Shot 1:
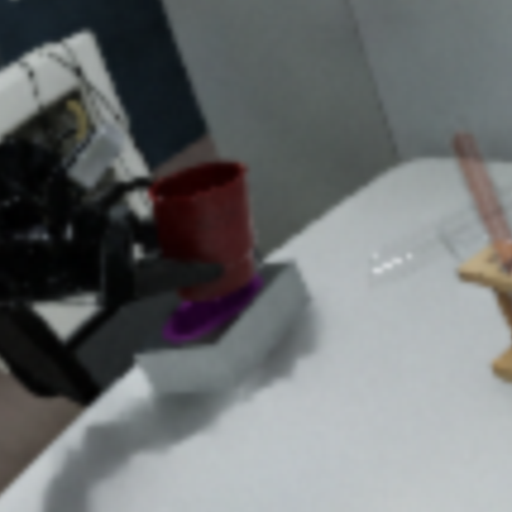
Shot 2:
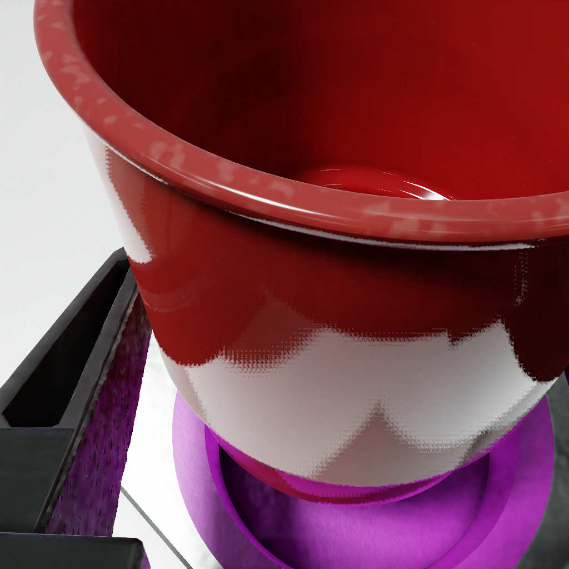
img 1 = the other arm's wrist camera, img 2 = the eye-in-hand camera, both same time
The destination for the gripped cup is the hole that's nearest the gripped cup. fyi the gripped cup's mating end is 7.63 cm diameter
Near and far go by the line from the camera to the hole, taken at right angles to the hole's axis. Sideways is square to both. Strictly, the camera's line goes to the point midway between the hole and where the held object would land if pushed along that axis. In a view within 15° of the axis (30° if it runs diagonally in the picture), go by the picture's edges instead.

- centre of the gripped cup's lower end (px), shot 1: (215, 281)
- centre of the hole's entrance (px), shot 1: (211, 305)
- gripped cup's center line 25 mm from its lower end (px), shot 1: (210, 253)
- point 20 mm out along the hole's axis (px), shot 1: (201, 285)
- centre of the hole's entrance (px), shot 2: (359, 418)
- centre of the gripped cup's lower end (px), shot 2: (341, 357)
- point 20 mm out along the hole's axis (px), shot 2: (367, 400)
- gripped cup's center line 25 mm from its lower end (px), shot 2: (351, 293)
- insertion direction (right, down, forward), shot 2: [0.04, 0.40, 0.92]
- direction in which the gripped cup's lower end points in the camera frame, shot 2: [0.00, 0.60, 0.80]
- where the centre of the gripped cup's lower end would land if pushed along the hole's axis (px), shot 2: (338, 374)
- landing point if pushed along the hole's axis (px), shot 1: (223, 297)
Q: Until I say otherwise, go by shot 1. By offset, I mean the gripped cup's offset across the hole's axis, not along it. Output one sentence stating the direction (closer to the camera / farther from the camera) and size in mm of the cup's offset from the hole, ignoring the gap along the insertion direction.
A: The cup is 3.5 mm farther from the camera.
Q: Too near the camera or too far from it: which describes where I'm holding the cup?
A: Too far from it.
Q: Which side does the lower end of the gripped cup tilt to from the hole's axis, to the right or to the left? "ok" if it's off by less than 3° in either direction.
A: left
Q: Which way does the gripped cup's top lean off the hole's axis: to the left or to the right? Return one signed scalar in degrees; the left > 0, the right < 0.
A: -13
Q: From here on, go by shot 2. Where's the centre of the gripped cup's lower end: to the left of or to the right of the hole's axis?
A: left
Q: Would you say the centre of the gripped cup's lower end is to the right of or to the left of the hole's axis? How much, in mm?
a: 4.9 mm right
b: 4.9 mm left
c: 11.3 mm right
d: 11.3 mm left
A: b
